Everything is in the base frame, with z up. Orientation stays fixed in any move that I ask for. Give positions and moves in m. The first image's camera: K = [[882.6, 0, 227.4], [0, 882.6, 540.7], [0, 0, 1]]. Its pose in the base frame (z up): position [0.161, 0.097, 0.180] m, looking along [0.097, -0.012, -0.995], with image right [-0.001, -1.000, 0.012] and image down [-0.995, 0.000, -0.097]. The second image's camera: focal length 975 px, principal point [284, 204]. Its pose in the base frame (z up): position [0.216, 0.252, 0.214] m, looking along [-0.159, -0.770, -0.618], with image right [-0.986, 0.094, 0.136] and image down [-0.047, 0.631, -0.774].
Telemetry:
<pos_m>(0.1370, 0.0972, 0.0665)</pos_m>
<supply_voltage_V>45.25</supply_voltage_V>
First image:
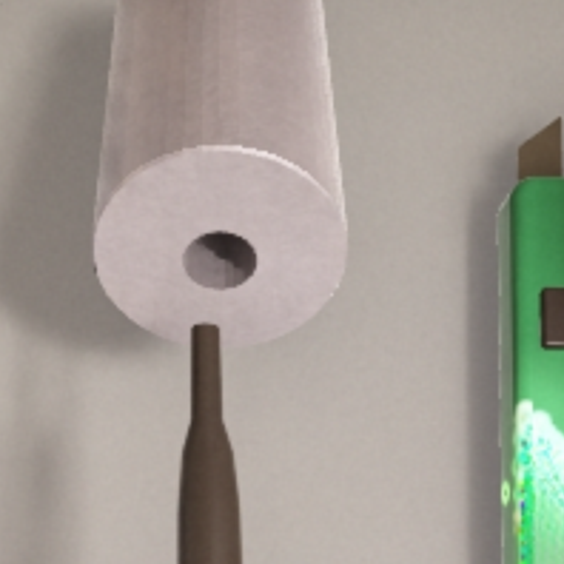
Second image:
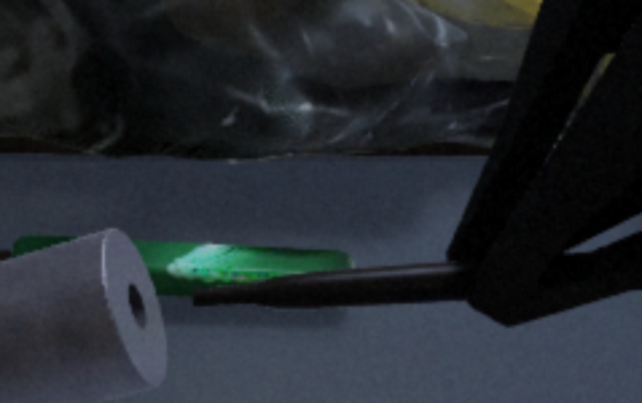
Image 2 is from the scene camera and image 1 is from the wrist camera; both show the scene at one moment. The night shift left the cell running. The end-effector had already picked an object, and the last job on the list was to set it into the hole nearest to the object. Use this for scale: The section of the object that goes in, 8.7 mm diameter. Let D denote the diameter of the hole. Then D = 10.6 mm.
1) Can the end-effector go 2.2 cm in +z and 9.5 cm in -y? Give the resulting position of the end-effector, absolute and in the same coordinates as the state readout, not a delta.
(0.1370, 0.0022, 0.0885)
